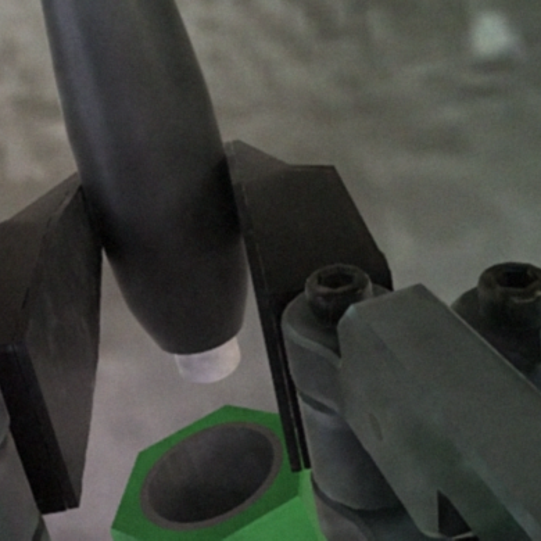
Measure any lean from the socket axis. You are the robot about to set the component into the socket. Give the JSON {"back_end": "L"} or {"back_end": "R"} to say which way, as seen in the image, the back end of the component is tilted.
{"back_end": "R"}

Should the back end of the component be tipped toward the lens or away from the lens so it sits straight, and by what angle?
Away from the lens, 7°

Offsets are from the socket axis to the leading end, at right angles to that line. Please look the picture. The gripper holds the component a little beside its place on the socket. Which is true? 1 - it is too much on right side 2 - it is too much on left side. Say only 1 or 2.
1

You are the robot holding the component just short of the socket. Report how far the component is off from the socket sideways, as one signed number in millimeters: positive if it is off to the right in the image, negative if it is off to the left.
+7.0 mm

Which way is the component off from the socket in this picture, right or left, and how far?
Right, 7.0 mm
